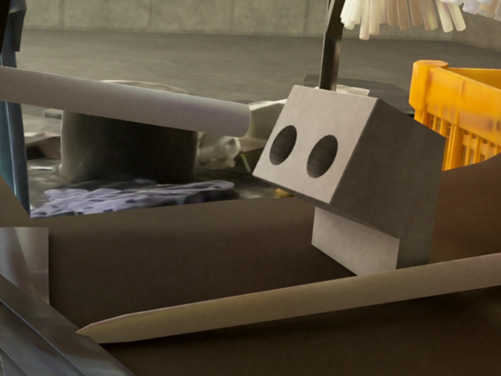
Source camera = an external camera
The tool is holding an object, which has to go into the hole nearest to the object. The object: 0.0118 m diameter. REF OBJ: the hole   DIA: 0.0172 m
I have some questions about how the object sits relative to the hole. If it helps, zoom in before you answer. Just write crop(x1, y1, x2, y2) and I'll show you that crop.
crop(100, 0, 410, 310)
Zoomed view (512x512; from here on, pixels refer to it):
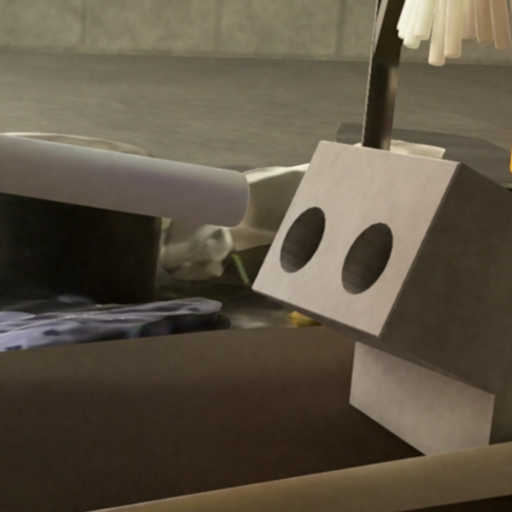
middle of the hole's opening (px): (366, 258)
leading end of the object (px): (242, 201)
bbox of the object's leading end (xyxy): [234, 174, 251, 228]
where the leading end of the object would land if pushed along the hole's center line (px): (367, 266)
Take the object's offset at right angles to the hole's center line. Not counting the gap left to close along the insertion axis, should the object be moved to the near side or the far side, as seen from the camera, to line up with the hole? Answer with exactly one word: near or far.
far
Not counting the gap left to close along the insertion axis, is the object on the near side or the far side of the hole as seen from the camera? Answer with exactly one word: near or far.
near
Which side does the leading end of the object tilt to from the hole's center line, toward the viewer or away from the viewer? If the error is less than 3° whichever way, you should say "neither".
toward
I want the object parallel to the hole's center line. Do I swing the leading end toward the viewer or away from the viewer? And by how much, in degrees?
8.0° away
